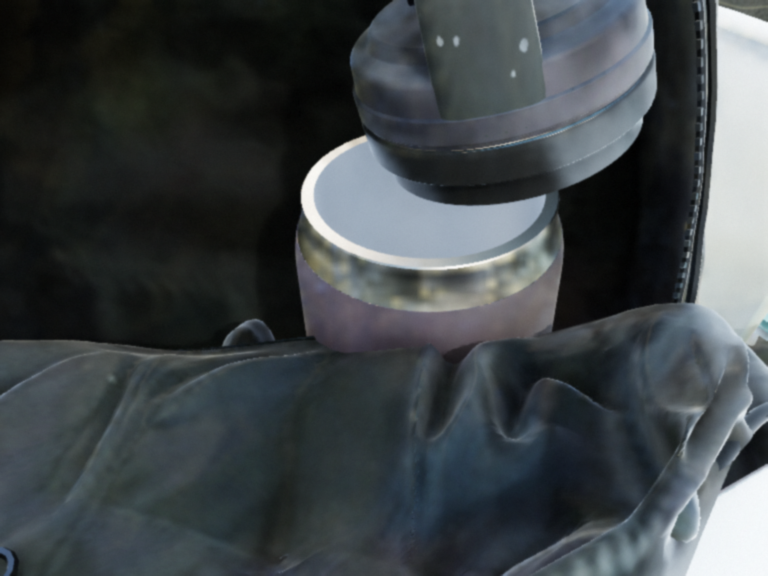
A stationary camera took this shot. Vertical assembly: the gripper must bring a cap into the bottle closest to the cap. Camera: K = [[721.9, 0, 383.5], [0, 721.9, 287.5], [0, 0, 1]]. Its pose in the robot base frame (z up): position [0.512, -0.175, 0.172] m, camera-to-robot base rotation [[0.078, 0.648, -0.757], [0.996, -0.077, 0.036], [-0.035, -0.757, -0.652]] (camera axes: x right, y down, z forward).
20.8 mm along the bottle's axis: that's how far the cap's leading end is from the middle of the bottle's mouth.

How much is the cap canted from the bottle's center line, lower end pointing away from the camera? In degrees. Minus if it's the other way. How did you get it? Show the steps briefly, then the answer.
If it were straight, the cap would be seen about 61° from end-on
It's seen about 62° from end-on
Its top leans 62 - 61 = 1° farther from the camera, so its lower end points closer to the camera
Answer: -1

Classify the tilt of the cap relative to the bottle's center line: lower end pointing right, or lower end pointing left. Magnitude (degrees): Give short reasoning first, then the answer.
Lower end at (510, 133)
30 mm back along its center line: (490, 29)
If it were straight, that would be at (520, 26)
The difference has a component of 29.4 px left
At about 4.01 px/mm, that's 29.4 / 4.01 = 7.3 mm
Its top leans asin(7.3 / 30) = 14° that way, so its lower end points right
Answer: right, 14°

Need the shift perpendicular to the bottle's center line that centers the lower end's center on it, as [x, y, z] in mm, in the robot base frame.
[-7.8, -21.9, 0.0]

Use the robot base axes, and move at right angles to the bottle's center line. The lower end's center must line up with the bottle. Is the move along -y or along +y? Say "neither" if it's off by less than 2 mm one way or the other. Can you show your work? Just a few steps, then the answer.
Move right ≈ -23.0 mm, along [0.19, 0.98, 0.00]
Move farther from the camera ≈ 3.5 mm, along [-0.98, 0.19, 0.00]
y: -23.0 × 0.98 + 3.5 × 0.19 = -21.9 mm
Answer: -y

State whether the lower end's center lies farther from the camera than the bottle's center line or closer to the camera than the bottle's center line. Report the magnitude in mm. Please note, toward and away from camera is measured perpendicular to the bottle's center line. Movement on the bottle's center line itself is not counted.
closer, 3.5 mm

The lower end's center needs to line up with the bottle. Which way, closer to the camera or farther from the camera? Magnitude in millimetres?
farther, 3.5 mm

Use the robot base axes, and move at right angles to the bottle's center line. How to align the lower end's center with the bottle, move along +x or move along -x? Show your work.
Move right ≈ -23.0 mm, along [0.19, 0.98, 0.00]
Move farther from the camera ≈ 3.5 mm, along [-0.98, 0.19, 0.00]
x: -23.0 × 0.19 + 3.5 × -0.98 = -7.8 mm
Answer: -x

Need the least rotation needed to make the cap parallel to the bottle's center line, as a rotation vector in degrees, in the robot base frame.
[-14, 4, 0]
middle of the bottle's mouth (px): (428, 187)
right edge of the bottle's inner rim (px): (546, 191)
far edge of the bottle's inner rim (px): (435, 130)
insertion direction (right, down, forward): [0.04, 0.76, 0.65]
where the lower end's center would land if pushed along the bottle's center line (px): (505, 196)
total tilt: 14°
